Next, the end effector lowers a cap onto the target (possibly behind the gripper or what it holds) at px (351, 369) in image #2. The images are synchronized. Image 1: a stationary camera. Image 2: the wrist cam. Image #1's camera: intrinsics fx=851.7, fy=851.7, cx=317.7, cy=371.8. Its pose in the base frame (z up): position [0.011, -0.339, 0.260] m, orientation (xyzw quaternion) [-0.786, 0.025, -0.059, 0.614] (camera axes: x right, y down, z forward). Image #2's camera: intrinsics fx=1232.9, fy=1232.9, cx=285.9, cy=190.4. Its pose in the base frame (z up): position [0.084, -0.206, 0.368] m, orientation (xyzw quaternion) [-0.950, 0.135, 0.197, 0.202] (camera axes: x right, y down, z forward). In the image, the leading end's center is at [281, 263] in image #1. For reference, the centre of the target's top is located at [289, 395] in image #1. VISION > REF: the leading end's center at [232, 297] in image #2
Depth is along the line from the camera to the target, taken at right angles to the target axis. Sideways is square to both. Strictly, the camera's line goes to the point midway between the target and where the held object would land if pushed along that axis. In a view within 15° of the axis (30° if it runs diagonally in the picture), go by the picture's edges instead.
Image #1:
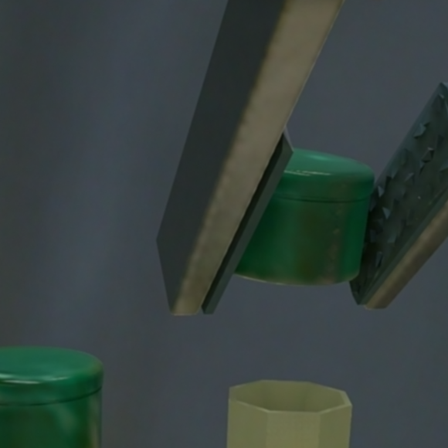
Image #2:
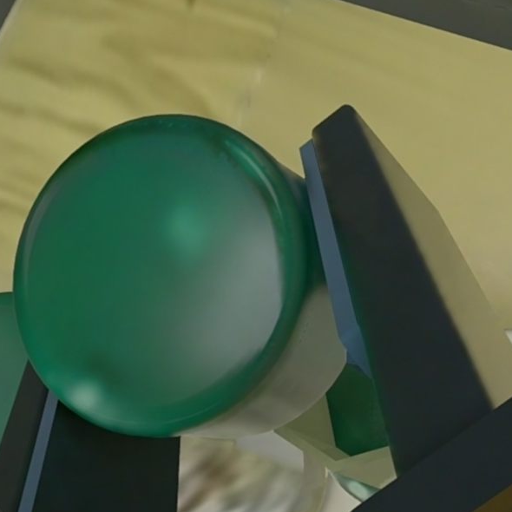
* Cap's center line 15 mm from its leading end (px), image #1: [289, 195]
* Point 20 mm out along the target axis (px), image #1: [294, 308]
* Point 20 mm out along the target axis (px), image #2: [291, 336]
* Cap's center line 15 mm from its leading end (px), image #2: [179, 279]
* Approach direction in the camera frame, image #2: [0.43, 0.33, 0.84]
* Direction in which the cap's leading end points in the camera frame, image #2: [0.35, 0.21, 0.91]
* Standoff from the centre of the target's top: 29 mm
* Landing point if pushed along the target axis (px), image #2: [326, 349]
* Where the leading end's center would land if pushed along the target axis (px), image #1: [274, 390]
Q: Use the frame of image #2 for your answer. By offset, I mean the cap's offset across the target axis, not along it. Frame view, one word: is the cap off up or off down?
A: up
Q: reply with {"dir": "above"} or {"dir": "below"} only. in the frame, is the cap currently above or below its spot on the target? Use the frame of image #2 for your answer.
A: {"dir": "above"}
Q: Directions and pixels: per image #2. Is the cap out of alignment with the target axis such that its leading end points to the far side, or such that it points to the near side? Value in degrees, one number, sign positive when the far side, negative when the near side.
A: 8
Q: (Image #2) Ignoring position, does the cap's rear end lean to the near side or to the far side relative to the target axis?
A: Near side
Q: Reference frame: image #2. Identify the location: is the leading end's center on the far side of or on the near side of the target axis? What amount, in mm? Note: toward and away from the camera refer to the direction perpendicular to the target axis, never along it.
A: 5 mm to the far side
